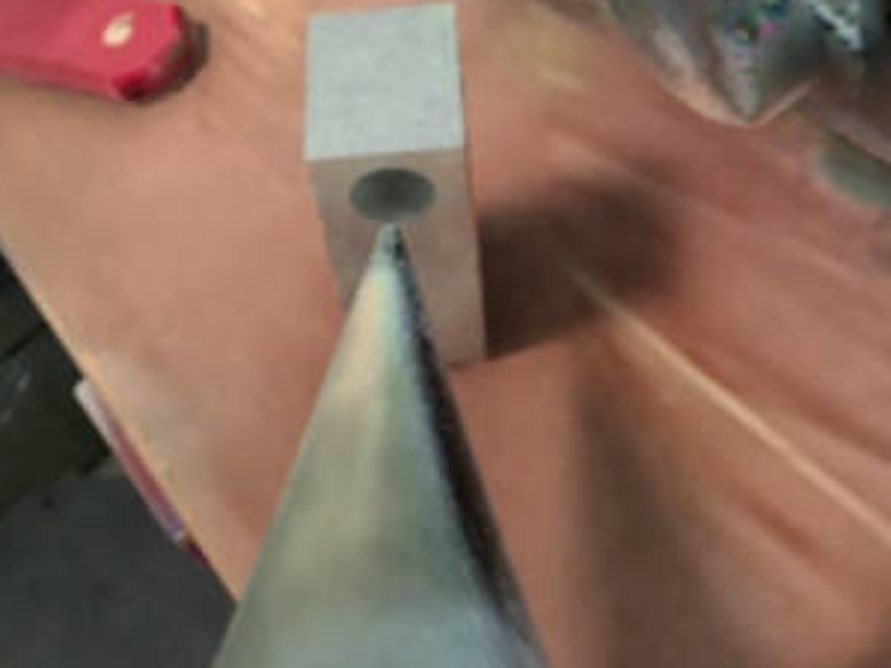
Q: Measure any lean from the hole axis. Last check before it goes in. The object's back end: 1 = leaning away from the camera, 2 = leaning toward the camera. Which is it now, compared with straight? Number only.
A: 2
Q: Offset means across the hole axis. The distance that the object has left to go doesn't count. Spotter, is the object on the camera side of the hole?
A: No
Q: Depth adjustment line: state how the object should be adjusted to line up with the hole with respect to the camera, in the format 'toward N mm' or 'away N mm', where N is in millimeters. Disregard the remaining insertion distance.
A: toward 5.2 mm
